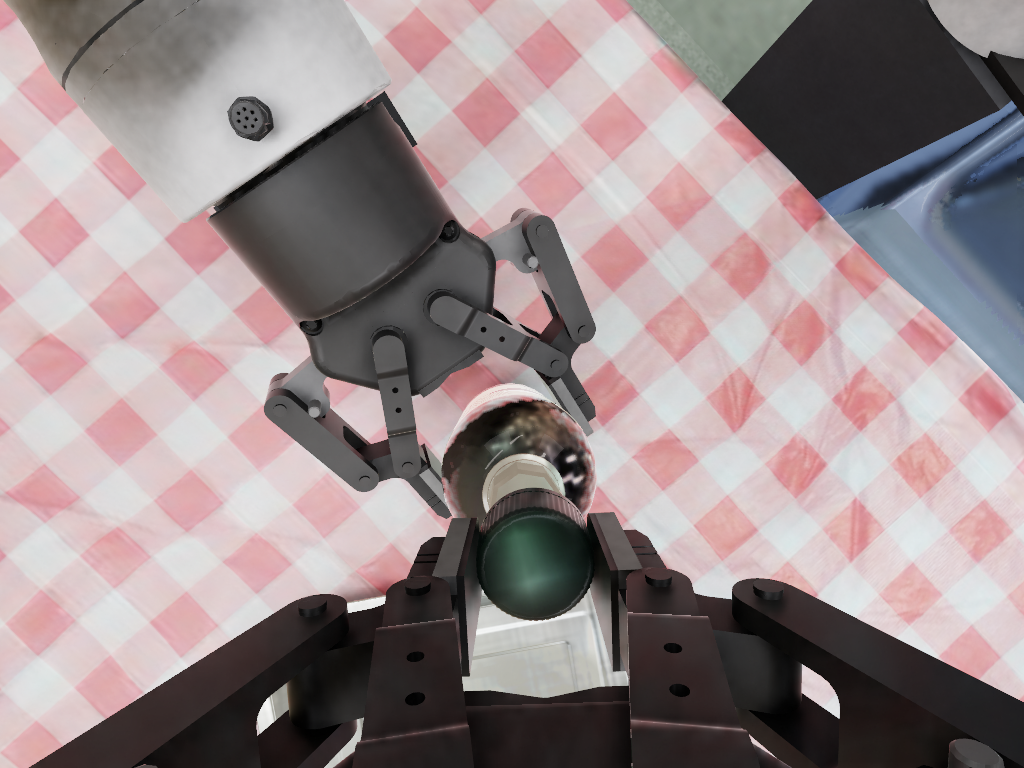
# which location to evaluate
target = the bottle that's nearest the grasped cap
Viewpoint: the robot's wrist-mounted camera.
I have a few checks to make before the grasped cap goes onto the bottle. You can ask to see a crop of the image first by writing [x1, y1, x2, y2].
[430, 430, 650, 650]
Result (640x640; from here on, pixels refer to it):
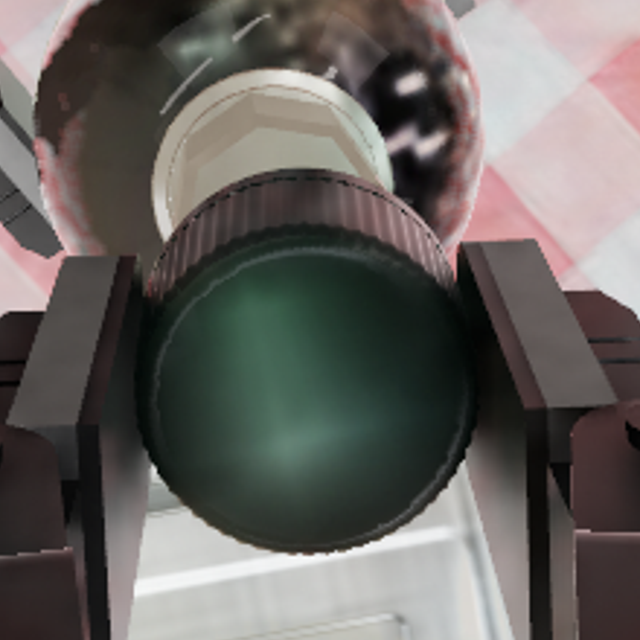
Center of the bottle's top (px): (281, 221)
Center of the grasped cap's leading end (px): (302, 319)
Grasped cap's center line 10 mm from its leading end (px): (305, 363)
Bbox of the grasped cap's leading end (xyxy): [145, 167, 459, 468]
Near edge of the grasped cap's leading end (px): (264, 170)
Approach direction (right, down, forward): [-0.04, -0.04, 1.00]
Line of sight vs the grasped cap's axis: 22 degrees
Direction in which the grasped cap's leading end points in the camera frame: [0.01, -0.12, 0.99]

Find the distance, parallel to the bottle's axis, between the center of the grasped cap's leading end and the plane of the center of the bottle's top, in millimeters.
Unclear from nearly end-on: about 20 to 40 mm. A side view would settle it.
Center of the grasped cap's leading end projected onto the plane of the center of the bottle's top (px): (282, 239)
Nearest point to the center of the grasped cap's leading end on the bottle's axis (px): (300, 298)

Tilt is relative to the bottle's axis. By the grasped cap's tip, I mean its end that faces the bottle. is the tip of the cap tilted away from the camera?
no

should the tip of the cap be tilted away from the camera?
yes

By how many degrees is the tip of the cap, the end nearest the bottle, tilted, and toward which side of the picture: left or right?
4° to the right

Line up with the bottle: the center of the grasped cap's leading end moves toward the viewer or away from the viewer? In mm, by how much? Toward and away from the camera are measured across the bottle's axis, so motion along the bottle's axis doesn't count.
2.0 mm toward

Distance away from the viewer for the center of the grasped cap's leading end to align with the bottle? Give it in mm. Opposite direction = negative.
-2.0
